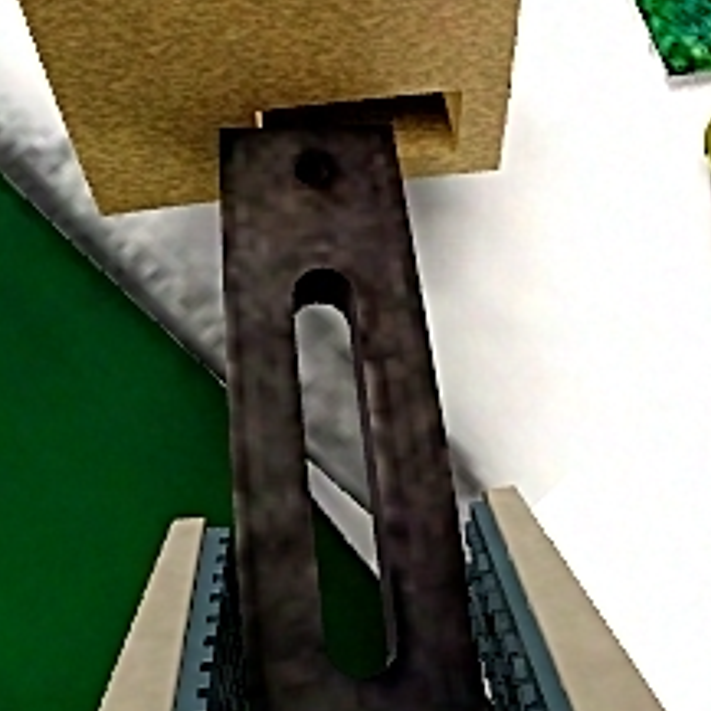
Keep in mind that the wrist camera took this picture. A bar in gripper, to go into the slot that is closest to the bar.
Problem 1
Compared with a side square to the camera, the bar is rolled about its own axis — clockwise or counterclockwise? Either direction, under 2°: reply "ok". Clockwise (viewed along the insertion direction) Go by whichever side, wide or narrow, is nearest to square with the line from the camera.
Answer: clockwise
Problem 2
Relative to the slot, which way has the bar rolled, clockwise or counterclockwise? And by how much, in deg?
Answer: 6.8° clockwise
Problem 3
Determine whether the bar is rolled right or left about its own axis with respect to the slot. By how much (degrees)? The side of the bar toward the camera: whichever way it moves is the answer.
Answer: 6.8° right
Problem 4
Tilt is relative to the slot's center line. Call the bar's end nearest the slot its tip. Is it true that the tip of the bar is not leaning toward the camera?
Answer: No
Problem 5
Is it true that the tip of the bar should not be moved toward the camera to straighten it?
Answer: Yes
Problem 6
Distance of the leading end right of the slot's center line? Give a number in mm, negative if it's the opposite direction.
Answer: -10.2
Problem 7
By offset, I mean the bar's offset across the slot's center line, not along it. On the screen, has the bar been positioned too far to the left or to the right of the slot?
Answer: It has been positioned too far to the left.
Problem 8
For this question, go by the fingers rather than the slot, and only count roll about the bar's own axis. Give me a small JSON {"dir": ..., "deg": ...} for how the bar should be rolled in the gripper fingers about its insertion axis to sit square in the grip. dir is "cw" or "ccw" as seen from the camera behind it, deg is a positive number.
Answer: {"dir": "ccw", "deg": 6.0}
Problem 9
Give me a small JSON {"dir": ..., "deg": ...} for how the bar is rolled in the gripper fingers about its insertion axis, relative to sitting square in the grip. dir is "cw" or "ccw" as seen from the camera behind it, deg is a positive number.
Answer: {"dir": "cw", "deg": 6.0}
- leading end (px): [304, 145]
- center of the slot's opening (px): [361, 131]
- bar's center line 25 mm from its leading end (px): [316, 262]
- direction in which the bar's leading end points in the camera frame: [-0.10, -0.86, 0.50]
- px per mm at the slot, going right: 5.6
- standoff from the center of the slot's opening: 1.6 mm
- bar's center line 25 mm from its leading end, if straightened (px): [317, 259]
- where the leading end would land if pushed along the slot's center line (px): [304, 138]
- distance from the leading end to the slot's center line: 10.2 mm
